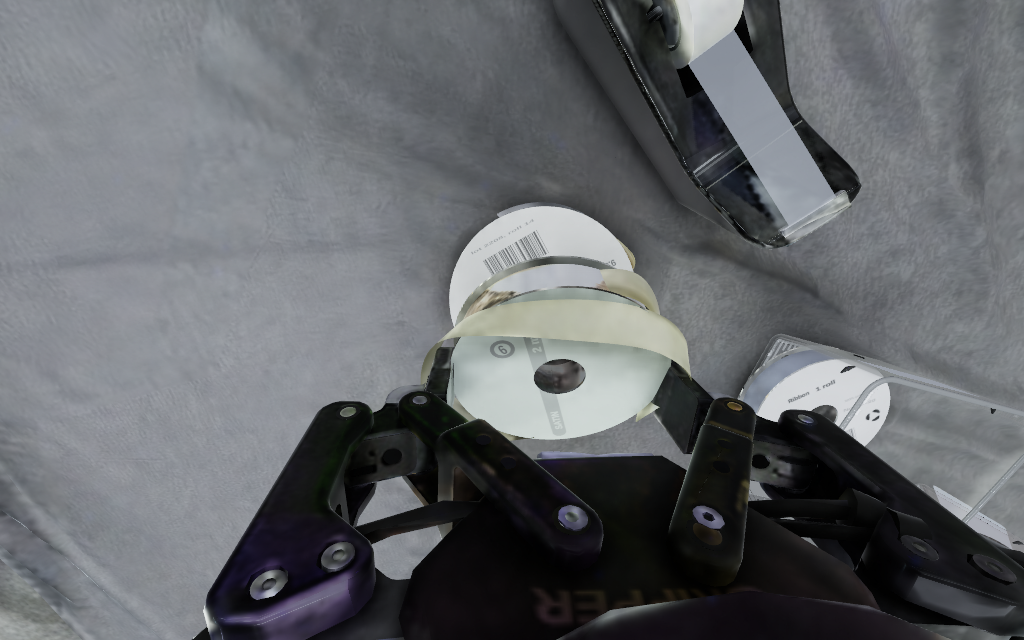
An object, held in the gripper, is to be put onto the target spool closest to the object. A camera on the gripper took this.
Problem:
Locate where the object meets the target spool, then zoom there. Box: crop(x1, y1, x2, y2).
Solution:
crop(280, 130, 730, 580)
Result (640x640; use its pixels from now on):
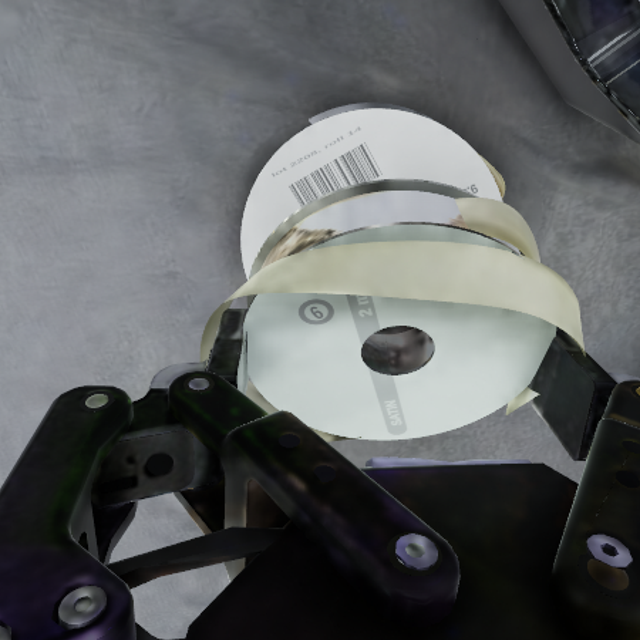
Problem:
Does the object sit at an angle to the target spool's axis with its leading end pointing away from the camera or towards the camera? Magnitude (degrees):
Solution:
towards, 17.1°
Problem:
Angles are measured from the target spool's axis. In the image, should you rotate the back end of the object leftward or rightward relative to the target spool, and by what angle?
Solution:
Rightward, 6.5°
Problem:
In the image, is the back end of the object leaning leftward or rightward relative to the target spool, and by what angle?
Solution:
Leftward, 6.5°
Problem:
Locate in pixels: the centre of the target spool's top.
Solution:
(374, 248)
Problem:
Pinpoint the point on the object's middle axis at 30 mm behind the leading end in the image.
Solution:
(402, 381)
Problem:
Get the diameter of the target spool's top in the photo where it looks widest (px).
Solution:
267 px
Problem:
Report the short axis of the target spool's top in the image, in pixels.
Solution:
253 px
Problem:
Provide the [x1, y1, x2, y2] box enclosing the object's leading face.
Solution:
[247, 179, 531, 389]
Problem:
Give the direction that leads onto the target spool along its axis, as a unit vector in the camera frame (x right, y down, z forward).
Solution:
[-0.04, -0.37, 0.93]
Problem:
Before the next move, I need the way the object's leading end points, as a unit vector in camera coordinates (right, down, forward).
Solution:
[-0.03, -0.64, 0.77]
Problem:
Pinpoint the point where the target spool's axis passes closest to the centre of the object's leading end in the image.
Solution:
(392, 299)
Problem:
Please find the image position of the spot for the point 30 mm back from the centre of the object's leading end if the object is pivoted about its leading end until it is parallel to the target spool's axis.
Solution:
(406, 352)
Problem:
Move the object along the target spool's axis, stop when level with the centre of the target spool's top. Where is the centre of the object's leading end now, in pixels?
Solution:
(372, 249)
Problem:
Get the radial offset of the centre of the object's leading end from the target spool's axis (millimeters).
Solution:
0.9 mm
